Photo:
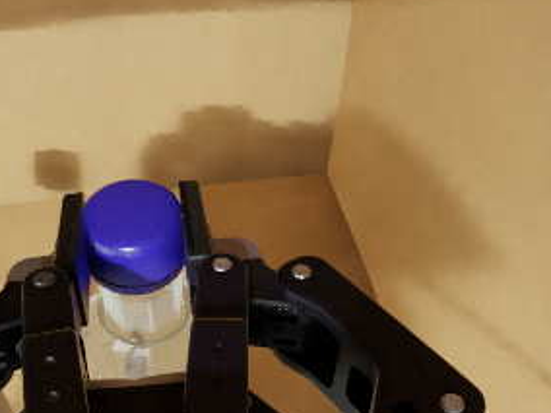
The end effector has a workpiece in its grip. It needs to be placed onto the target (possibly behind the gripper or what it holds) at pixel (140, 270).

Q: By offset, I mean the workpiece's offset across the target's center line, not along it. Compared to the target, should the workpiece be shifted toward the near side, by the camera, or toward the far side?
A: Toward the near side, 4.5 mm.
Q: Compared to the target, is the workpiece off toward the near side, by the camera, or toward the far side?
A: Toward the far side, 4.5 mm.
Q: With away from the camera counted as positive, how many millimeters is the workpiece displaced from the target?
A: 4.5 mm
